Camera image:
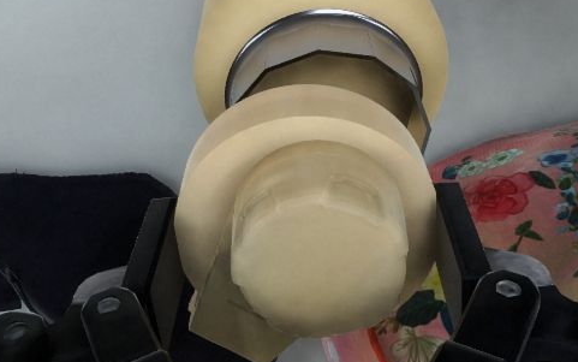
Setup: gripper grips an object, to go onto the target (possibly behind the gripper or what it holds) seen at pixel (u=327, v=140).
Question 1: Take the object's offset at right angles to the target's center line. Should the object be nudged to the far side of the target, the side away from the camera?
No

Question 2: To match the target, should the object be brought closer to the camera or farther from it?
Closer

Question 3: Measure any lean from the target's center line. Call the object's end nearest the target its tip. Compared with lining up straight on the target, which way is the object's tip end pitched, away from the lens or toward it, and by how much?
Away from the lens, 6°

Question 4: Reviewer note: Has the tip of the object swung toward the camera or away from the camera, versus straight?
The tip has swung 6° away from the camera.

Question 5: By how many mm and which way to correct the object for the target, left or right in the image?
8.3 mm right

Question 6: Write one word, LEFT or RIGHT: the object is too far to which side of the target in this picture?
LEFT

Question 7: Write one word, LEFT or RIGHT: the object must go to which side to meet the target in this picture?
RIGHT
